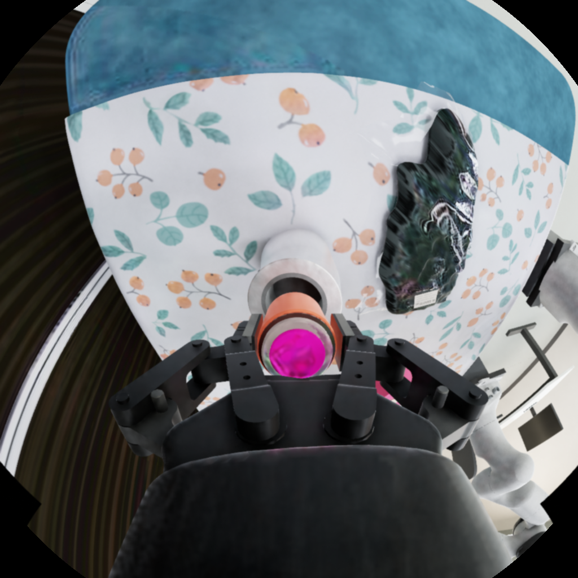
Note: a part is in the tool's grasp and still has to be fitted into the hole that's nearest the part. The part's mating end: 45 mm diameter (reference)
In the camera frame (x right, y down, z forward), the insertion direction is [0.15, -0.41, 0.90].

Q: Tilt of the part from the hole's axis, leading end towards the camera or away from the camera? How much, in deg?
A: away, 15 deg
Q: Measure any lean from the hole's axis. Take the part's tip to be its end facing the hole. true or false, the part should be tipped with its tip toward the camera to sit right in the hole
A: true
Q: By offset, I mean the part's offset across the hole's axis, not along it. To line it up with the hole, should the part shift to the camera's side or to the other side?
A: the camera's side
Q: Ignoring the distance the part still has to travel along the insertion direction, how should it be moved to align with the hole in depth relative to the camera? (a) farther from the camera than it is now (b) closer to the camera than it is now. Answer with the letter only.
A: b
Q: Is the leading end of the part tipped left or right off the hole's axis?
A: left
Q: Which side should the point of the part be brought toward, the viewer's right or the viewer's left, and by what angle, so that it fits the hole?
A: The viewer's right, 5°
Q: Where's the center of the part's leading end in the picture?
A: (294, 321)
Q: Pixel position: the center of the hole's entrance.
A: (293, 304)
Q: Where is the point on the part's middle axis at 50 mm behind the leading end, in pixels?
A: (296, 348)
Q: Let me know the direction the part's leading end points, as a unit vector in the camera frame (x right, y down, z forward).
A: [0.01, -0.18, 0.98]
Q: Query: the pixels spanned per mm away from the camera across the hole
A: 1.1
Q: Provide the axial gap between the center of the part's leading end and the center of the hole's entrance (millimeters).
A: 20.9 mm
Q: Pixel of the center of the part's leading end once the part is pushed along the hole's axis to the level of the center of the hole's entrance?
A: (297, 307)
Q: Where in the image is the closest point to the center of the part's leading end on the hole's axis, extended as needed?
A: (290, 317)
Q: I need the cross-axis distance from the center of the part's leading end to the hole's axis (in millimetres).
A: 4.4 mm
